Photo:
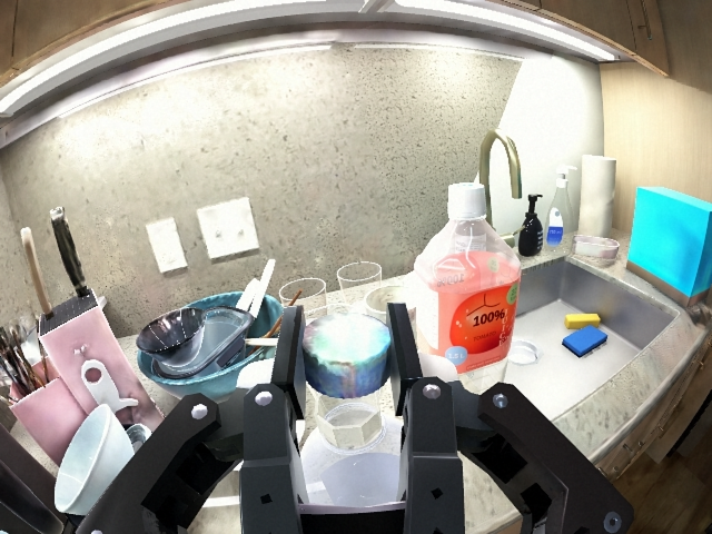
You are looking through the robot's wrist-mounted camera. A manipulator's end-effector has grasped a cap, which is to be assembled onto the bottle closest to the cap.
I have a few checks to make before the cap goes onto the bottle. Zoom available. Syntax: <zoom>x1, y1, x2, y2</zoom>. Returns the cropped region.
<zoom>260, 320, 430, 490</zoom>
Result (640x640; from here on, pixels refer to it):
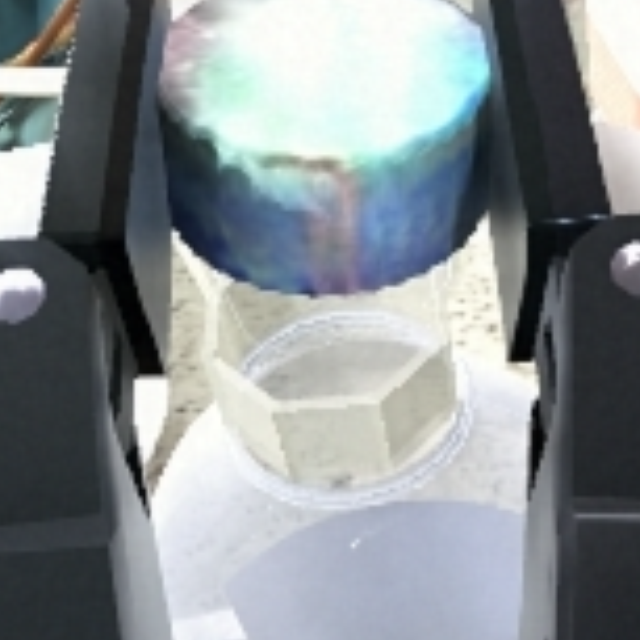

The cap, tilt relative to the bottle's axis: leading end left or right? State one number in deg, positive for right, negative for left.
-6.8

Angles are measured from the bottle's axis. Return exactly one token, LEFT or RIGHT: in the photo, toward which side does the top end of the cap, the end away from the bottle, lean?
RIGHT

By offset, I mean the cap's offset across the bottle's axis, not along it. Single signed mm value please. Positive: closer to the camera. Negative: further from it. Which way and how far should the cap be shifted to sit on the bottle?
2.9

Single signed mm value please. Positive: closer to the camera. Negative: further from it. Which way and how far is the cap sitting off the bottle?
-2.9

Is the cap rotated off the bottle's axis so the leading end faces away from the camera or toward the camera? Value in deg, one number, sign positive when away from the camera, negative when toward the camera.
0.0

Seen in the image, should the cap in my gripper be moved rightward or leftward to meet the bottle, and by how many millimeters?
Leftward, 2.8 mm

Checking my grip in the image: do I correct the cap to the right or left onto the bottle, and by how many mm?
Left, 2.8 mm
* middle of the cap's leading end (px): (326, 181)
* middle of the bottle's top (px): (325, 313)
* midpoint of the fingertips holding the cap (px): (321, 7)
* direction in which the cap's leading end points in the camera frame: [0.01, 0.93, 0.37]
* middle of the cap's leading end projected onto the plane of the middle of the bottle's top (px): (347, 289)
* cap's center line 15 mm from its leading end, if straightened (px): (304, 63)
